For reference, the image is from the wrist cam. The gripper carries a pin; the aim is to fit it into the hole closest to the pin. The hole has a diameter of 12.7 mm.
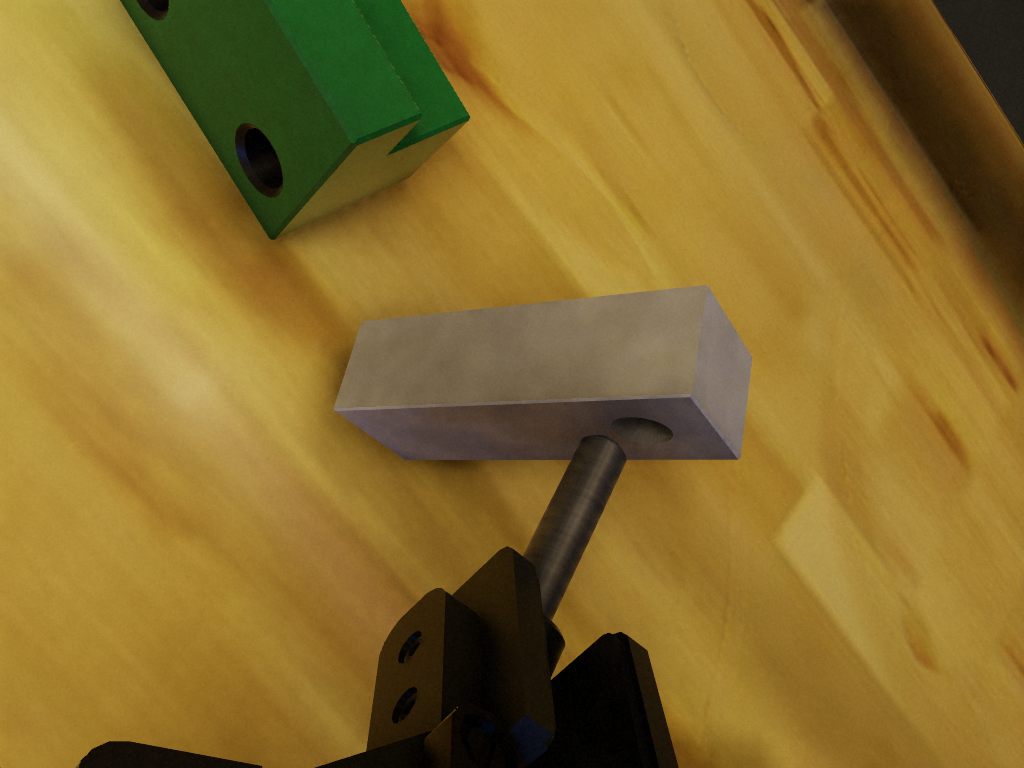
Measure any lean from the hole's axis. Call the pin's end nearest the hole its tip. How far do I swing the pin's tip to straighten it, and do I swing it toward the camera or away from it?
9°, toward the camera
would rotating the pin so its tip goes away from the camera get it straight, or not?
no
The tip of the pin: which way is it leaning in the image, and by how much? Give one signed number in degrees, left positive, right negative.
-13°
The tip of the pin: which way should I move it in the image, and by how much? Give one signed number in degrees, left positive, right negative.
13°
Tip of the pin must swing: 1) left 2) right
1
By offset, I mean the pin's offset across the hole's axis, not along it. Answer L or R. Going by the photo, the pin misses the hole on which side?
L
